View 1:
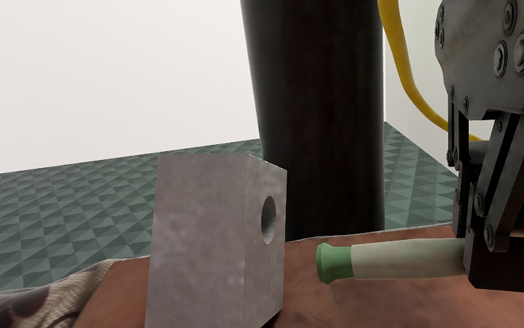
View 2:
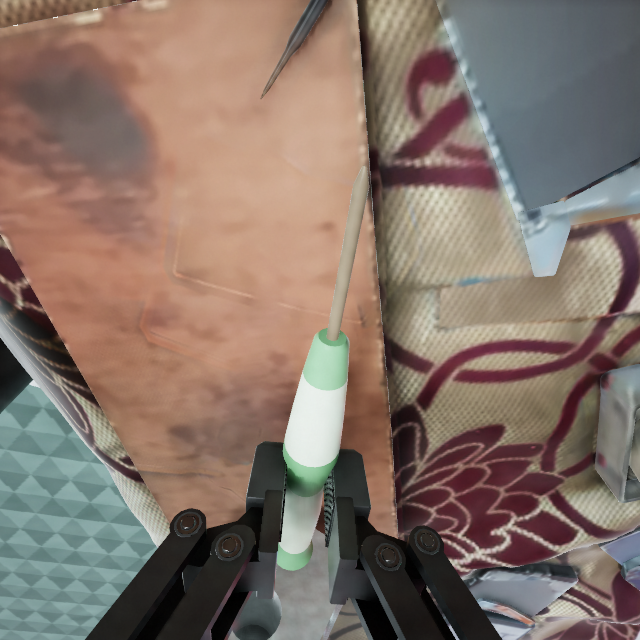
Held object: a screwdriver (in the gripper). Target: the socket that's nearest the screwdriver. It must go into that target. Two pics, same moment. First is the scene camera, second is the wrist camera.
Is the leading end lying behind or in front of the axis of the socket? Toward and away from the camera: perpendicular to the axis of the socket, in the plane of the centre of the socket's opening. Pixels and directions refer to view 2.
behind
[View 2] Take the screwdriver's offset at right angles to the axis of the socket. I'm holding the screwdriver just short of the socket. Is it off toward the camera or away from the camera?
It's off away from the camera.
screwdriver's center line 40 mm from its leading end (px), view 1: (442, 257)
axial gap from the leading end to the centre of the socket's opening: 21.7 mm
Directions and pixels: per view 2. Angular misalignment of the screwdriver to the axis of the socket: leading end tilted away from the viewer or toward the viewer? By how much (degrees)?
away, 9°
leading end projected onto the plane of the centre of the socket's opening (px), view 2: (286, 580)
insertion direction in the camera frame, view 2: [-0.14, 0.86, 0.49]
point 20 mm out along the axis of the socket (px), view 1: (318, 222)
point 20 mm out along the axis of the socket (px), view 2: (259, 583)
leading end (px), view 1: (321, 263)
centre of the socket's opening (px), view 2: (255, 612)
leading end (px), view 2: (291, 549)
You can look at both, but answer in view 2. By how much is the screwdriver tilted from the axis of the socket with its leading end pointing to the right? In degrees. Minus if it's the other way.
1
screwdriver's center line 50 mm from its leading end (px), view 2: (305, 478)
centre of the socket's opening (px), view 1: (269, 219)
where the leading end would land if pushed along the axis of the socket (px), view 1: (264, 258)
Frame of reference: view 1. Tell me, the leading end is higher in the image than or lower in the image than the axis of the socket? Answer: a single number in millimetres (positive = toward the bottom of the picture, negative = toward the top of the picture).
15.1
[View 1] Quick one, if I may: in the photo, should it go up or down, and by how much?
Up, 15.1 mm
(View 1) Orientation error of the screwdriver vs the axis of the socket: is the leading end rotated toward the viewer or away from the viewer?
away
